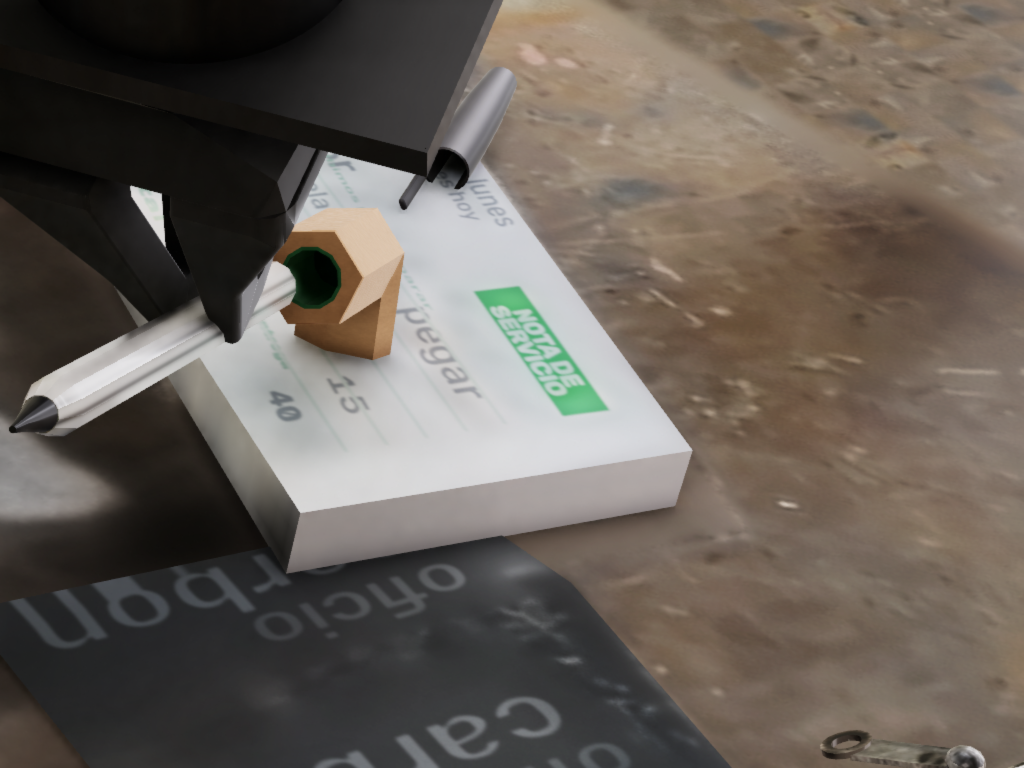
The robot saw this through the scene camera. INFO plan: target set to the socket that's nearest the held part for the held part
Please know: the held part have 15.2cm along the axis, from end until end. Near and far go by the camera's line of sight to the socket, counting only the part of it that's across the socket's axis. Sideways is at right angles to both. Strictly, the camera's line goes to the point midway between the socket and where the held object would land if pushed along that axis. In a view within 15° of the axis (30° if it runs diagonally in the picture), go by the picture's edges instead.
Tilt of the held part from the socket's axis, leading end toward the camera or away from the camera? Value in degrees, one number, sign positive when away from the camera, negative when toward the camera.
0
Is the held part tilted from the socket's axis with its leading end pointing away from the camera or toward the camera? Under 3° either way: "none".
none
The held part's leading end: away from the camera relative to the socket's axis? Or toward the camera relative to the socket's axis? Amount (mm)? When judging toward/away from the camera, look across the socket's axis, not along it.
Away, 5.5 mm
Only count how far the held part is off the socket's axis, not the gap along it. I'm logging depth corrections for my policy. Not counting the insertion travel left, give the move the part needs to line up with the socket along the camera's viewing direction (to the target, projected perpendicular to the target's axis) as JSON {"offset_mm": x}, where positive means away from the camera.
{"offset_mm": -5.5}
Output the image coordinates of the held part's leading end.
[271, 286]
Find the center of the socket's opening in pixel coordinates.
[310, 277]
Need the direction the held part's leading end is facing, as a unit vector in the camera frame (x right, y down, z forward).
[0.20, -0.17, 0.96]
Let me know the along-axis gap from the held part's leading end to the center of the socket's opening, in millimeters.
7.8 mm
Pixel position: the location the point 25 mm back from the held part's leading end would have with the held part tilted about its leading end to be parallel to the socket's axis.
[236, 305]
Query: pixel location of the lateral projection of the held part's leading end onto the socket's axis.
[300, 283]
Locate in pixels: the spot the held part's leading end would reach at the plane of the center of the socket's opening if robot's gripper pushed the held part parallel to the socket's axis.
[282, 280]
